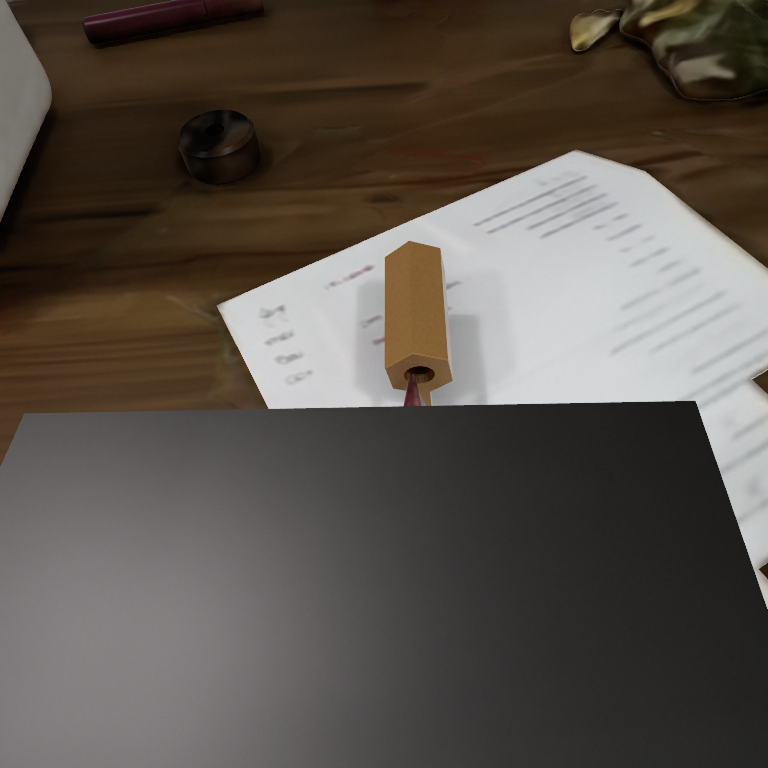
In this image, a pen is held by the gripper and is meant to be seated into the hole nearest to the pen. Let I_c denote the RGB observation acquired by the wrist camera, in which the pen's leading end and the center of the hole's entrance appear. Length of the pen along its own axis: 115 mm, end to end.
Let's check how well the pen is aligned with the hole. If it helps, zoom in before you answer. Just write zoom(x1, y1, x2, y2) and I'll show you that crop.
zoom(370, 340, 470, 440)
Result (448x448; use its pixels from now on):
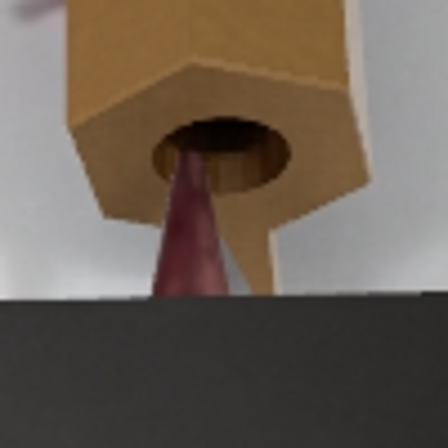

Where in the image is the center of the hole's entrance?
(221, 157)

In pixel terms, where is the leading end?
(189, 151)

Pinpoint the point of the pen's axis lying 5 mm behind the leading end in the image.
(189, 210)

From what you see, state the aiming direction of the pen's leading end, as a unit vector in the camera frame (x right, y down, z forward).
[0.02, -0.86, 0.51]

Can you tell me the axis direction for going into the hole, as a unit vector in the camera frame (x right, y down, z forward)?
[0.00, -0.83, 0.56]

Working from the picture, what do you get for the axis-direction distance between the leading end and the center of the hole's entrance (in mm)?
2.5 mm

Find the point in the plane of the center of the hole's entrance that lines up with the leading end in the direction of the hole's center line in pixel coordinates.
(188, 124)

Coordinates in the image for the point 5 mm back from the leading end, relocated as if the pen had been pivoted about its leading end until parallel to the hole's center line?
(191, 207)

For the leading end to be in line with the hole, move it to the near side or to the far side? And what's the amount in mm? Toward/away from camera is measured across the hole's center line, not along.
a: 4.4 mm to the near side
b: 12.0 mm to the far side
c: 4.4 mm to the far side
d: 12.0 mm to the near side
c

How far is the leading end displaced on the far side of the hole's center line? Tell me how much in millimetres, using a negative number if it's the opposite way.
-4.4

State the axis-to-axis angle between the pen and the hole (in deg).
3.8°
